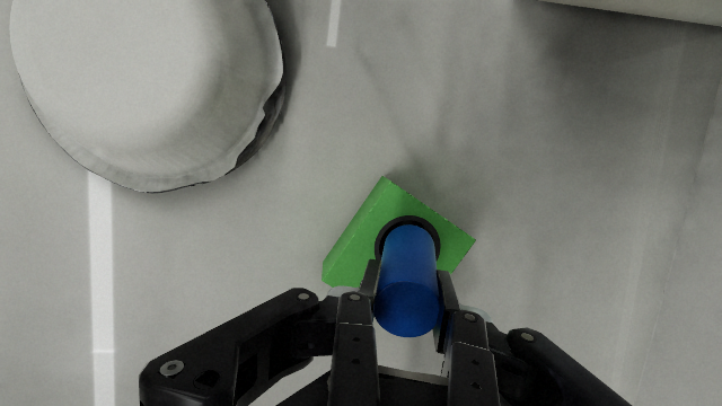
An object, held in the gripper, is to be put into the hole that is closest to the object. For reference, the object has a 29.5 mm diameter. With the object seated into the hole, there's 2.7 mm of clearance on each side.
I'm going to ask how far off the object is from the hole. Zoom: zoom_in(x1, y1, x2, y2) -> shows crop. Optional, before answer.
zoom_in(340, 210, 490, 360)
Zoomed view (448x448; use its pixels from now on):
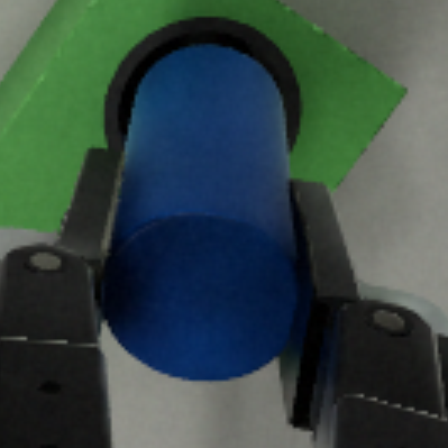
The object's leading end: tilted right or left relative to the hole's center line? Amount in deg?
14° right
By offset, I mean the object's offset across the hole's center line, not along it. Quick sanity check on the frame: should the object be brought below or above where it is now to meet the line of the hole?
Below
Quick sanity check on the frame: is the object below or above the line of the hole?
Above
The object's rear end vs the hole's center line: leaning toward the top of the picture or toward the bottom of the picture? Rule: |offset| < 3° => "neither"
Down
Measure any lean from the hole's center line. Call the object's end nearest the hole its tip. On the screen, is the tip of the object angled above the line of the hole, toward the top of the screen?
Yes
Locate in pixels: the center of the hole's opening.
(203, 114)
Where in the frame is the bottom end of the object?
(208, 111)
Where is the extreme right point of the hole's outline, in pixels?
(287, 112)
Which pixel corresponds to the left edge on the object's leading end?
(134, 105)
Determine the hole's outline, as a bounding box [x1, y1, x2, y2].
[118, 31, 286, 196]
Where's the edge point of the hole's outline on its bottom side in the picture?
(201, 196)
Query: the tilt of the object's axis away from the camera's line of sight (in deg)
27
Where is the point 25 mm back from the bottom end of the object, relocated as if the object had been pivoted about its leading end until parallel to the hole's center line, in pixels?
(240, 154)
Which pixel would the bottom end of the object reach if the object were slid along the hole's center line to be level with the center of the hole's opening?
(203, 105)
